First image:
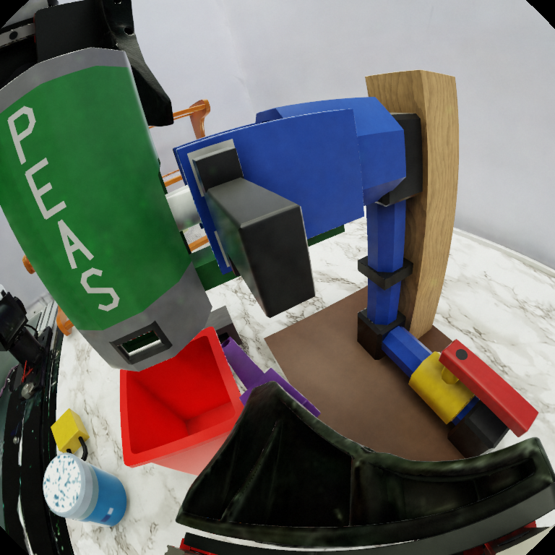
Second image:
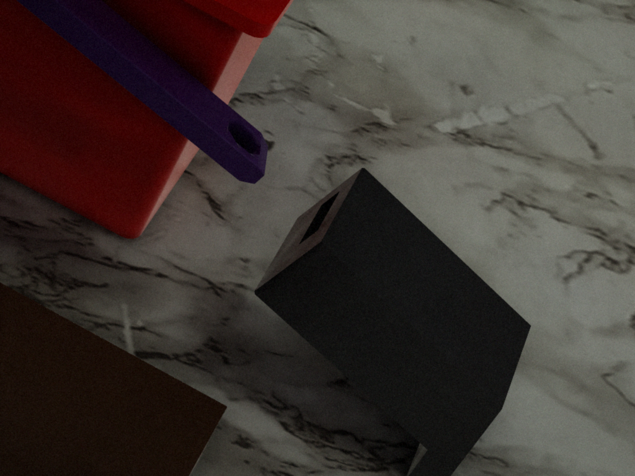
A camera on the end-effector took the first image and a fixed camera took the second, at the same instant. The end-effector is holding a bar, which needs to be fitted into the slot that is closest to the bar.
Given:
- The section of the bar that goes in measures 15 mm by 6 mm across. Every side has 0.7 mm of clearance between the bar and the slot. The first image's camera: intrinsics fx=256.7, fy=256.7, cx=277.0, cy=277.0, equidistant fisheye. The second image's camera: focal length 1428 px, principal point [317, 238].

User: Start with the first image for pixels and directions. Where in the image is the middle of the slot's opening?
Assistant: [220, 338]

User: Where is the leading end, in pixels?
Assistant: [225, 342]

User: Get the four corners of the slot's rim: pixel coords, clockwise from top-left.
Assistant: [211, 338], [226, 331], [229, 337], [215, 344]

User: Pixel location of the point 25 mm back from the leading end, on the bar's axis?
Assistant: [232, 352]

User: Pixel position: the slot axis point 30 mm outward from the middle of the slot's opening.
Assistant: [224, 352]

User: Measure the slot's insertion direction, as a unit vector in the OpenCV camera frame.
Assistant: [-0.31, -0.19, 0.93]

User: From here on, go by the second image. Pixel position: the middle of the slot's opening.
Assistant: [319, 217]

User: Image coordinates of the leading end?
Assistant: [261, 165]

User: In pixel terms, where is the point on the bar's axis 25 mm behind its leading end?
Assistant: [179, 98]

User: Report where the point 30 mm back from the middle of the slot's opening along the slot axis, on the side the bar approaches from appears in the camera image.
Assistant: [226, 131]

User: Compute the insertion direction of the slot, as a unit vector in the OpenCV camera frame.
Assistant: [0.72, 0.66, 0.21]

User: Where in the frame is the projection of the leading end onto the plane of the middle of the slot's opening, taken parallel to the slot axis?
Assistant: [321, 221]

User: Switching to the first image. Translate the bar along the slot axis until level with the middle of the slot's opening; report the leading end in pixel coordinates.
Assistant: [223, 334]

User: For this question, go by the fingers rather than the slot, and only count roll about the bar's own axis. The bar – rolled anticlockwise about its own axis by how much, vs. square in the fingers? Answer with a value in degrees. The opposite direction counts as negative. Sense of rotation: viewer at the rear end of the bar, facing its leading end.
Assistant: -1

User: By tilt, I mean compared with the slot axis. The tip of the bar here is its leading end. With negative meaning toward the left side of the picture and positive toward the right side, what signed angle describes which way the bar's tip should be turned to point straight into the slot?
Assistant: +8°

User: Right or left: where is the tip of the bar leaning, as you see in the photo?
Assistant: left

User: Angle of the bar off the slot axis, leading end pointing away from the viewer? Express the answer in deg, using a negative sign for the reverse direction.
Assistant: 5

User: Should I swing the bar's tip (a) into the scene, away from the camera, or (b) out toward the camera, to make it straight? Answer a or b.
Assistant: b

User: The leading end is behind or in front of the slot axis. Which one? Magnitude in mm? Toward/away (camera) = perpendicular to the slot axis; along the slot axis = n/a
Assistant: 3 mm in front

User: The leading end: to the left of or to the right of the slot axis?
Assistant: right

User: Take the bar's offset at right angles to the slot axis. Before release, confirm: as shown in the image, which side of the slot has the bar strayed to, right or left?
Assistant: Right

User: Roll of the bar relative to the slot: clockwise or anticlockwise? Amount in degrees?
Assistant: 15 degrees anticlockwise

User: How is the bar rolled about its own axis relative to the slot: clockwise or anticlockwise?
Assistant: anticlockwise
